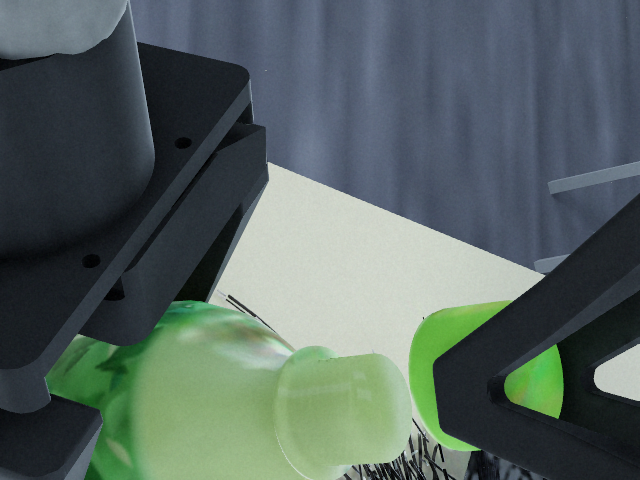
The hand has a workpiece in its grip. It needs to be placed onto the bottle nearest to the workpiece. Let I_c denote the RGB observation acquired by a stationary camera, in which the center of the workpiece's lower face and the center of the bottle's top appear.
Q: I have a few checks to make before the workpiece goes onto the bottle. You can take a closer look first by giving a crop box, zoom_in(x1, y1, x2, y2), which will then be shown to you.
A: zoom_in(330, 210, 600, 480)
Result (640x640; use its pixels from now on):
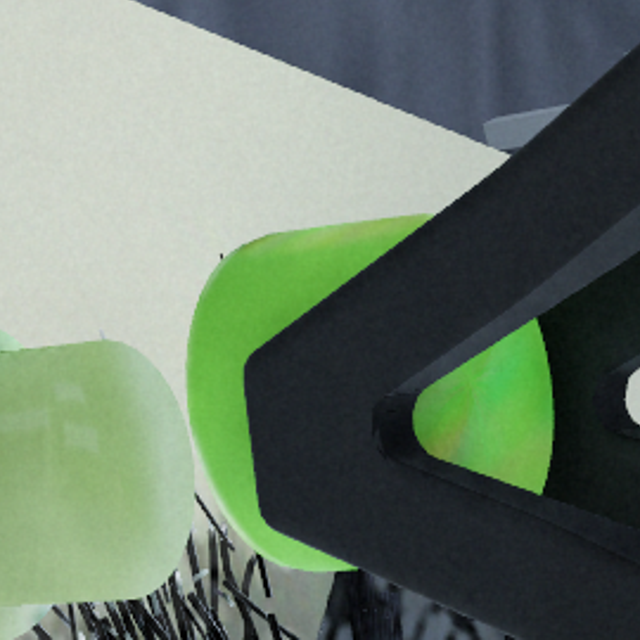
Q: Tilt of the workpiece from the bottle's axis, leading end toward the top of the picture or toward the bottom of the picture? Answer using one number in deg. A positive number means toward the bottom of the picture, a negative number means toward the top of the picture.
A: +1
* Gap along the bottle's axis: 19.7 mm
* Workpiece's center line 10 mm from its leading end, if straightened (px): [382, 391]
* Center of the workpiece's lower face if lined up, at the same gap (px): [294, 450]
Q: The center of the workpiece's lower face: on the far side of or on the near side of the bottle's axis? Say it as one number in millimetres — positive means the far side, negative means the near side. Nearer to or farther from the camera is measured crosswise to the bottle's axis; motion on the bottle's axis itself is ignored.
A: -0.2
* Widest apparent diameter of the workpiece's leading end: 339 px
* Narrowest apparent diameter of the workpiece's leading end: 195 px
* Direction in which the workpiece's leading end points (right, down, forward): [-0.74, 0.19, 0.64]
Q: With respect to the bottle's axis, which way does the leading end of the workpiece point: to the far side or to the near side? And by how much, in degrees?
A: 1° to the far side
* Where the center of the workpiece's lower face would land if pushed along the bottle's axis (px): [112, 423]
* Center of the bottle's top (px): [119, 468]
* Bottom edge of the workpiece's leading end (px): [311, 572]
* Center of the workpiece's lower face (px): [287, 402]
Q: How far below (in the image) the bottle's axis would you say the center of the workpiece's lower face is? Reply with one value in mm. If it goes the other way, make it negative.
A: -4.2
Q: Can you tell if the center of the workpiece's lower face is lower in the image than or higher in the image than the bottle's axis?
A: Higher
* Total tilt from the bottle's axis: 2°
